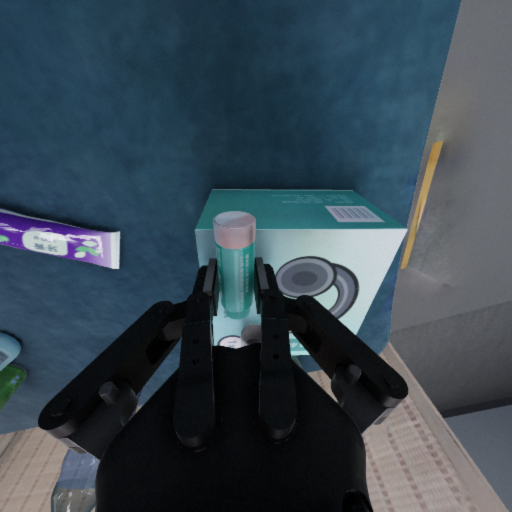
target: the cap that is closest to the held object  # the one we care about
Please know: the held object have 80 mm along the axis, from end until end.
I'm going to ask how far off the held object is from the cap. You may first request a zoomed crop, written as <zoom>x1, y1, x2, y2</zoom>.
<zoom>150, 200, 320, 370</zoom>
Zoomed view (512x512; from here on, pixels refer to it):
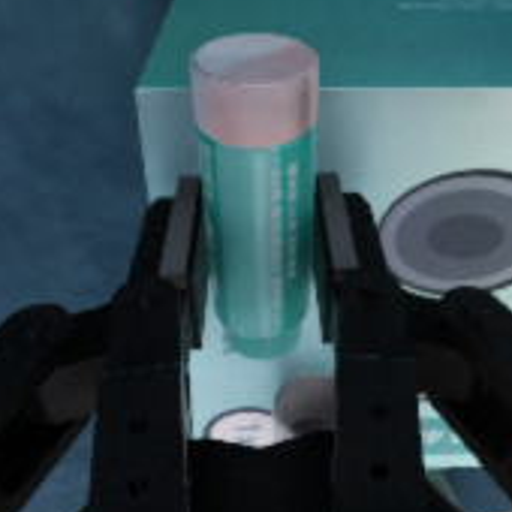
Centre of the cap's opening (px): (314, 405)
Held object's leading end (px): (263, 328)
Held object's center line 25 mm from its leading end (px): (261, 260)
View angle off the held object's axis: 42°
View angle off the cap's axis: 36°
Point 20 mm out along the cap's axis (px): (316, 361)
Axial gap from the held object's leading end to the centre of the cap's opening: 36.4 mm
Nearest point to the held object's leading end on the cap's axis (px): (318, 321)
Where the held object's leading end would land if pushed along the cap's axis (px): (265, 413)
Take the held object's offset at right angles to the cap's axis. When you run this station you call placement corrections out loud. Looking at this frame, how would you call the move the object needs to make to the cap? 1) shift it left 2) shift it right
2
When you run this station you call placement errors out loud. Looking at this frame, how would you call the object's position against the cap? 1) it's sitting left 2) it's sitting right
1
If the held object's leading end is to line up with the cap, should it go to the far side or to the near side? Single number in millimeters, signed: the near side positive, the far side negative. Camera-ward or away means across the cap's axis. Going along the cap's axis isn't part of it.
-2.8
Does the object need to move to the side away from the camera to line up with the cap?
Yes
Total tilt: 1°
